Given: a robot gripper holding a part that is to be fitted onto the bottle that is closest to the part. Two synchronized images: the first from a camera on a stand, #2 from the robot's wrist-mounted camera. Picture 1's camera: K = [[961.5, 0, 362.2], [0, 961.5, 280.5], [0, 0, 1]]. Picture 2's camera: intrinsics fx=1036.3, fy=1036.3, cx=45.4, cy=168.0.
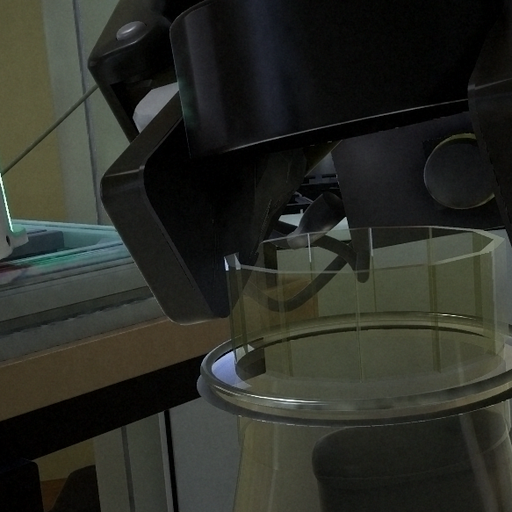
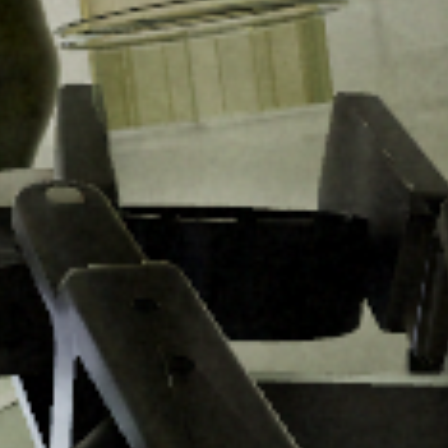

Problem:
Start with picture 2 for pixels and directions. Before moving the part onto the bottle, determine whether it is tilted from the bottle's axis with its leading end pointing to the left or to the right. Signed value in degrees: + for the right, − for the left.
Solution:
9

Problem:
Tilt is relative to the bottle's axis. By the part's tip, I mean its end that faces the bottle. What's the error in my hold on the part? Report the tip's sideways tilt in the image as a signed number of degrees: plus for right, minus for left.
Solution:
9°

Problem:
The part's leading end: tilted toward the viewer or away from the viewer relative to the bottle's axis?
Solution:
away

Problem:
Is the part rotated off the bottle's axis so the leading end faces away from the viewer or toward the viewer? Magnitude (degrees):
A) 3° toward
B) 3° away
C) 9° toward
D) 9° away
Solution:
B

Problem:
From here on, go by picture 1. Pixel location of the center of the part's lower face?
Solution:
(358, 130)

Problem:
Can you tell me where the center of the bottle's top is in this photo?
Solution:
(362, 245)

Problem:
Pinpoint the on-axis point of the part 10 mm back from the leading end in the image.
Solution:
(341, 47)

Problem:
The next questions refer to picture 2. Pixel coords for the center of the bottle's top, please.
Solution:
(212, 117)

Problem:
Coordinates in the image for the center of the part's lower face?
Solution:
(226, 211)

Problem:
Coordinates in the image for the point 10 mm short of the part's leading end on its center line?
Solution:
(224, 278)

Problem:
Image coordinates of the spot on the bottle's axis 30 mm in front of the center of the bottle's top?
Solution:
(238, 316)

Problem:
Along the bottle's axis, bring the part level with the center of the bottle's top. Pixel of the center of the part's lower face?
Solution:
(214, 117)

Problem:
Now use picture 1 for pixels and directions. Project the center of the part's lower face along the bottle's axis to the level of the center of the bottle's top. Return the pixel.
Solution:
(365, 246)

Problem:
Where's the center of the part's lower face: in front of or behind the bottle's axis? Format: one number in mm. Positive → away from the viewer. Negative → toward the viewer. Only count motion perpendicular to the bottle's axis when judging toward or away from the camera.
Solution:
-0.2
